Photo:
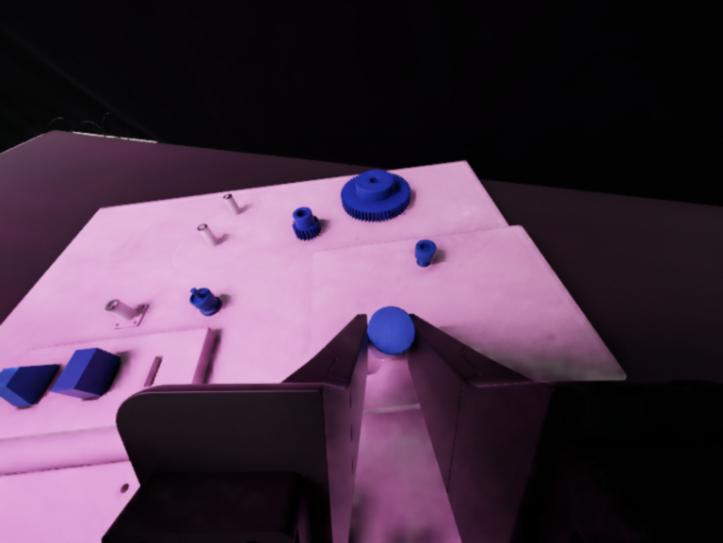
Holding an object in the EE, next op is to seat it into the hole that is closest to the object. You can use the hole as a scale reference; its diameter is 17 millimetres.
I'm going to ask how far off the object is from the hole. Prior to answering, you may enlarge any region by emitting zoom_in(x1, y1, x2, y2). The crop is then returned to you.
zoom_in(290, 260, 450, 420)
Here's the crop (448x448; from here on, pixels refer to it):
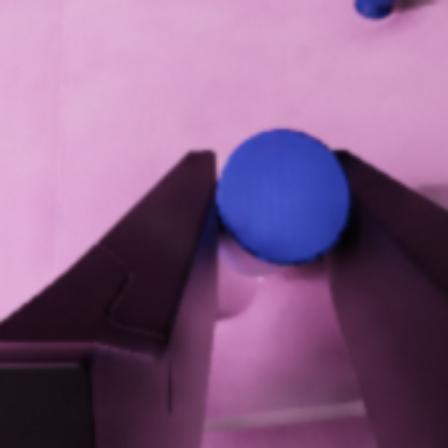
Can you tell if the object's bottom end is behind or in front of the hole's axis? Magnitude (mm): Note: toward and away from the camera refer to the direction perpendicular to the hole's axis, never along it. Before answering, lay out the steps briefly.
Leading end at (255, 230), hole at (215, 272)
Gap along the axis ≈ 6.4 mm
Pushed straight in, it lands at (255, 243)
Its miss has a component of 23.0 px away from the viewer
Scale that way ≈ 5.23 px/mm
Offset = 23.0 / 5.23 = 4.4 mm
Final answer: 4.4 mm behind
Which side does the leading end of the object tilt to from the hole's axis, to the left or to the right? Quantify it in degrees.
3° left
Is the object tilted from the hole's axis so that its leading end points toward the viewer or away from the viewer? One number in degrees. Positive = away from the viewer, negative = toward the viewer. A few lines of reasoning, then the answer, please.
Leading end at (255, 230)
30 mm back along its center line: (270, 212)
If it were straight, that would be at (249, 154)
The difference has a component of 55.7 px toward the viewer
At about 6.31 px/mm, that's 55.7 / 6.31 = 8.8 mm
Its upper end leans asin(8.8 / 30) = 17° that way, so its leading end points away from the viewer
Final answer: 17
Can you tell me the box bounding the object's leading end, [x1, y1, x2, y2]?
[211, 186, 298, 276]
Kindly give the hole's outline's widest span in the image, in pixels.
93
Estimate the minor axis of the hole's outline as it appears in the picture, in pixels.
90
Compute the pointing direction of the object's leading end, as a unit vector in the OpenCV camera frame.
[0.00, 0.35, 0.94]
